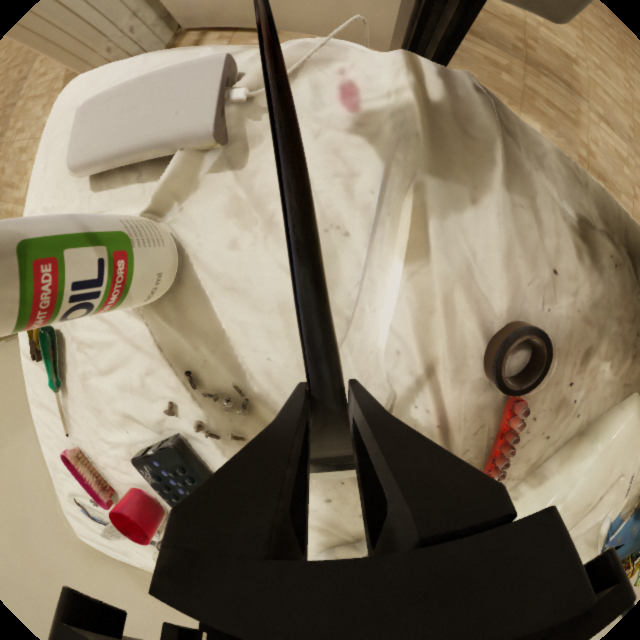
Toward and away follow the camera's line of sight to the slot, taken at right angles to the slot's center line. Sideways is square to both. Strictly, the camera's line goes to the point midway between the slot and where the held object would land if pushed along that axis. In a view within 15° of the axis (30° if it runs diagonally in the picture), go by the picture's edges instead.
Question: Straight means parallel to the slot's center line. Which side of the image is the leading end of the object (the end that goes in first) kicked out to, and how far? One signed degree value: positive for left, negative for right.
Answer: 4.1°
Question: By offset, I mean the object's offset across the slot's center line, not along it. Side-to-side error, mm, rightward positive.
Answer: -3.1 mm
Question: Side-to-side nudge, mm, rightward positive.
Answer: 3.1 mm
